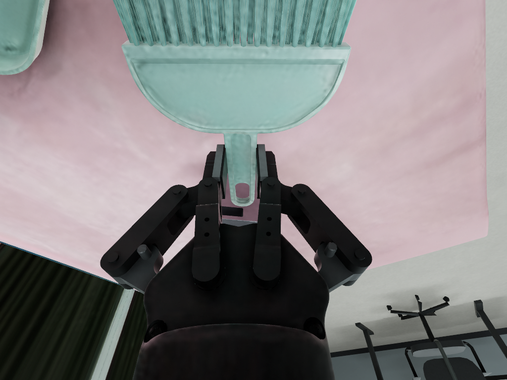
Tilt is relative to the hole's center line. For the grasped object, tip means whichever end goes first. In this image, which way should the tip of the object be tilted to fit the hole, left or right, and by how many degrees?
Left, 9 degrees

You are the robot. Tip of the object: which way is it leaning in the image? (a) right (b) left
a

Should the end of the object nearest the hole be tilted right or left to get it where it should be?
left

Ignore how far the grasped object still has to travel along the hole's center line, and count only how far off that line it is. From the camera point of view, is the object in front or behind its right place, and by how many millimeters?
In front, 10.7 mm

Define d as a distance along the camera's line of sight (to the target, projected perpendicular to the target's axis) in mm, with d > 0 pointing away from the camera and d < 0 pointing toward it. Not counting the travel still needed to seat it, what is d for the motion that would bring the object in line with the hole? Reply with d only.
10.7

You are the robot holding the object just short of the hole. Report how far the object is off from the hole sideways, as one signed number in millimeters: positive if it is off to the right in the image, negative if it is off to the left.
+10.2 mm
